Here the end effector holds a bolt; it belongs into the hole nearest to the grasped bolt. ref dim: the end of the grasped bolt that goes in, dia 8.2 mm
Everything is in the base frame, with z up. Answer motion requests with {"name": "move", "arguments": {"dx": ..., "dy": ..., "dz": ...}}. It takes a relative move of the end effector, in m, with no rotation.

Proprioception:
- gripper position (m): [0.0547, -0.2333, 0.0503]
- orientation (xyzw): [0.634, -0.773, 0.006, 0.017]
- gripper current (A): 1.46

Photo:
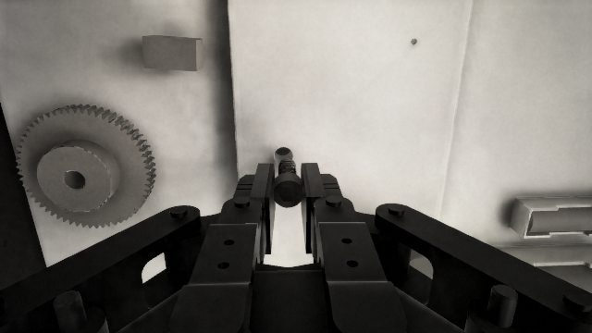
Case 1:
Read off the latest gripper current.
1.46 A
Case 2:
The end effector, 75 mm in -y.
{"name": "move", "arguments": {"dx": 0.0000, "dy": -0.0750, "dz": 0.0000}}
